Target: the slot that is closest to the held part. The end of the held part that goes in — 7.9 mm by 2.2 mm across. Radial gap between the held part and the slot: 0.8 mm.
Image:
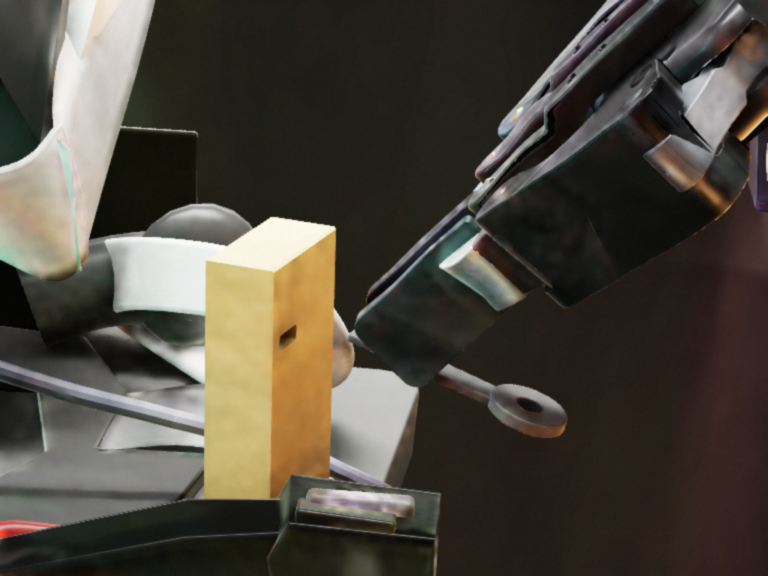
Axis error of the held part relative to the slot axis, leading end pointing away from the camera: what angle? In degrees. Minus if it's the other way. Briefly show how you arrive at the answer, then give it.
If it were straight, the held part would be seen about 69° from end-on
It's seen about 77° from end-on
Its tail end leans 77 - 69 = 8° away from the camera, so its leading end points toward the camera
So: -8
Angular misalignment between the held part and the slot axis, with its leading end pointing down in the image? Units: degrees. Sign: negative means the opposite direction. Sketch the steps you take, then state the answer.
Leading end at (353, 331)
50 mm back along its center line: (553, 424)
If it were straight, that would be at (564, 368)
The difference has a component of 57.3 px down in the image
At about 4.55 px/mm, that's 57.3 / 4.55 = 12.6 mm
Its tail end leans asin(12.6 / 50) = 15° that way, so its leading end points up in the image
So: -15
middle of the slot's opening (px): (287, 337)
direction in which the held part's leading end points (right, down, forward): [-0.89, -0.40, 0.22]
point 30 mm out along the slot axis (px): (410, 359)
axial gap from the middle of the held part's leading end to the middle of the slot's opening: 15.6 mm
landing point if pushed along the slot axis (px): (290, 321)
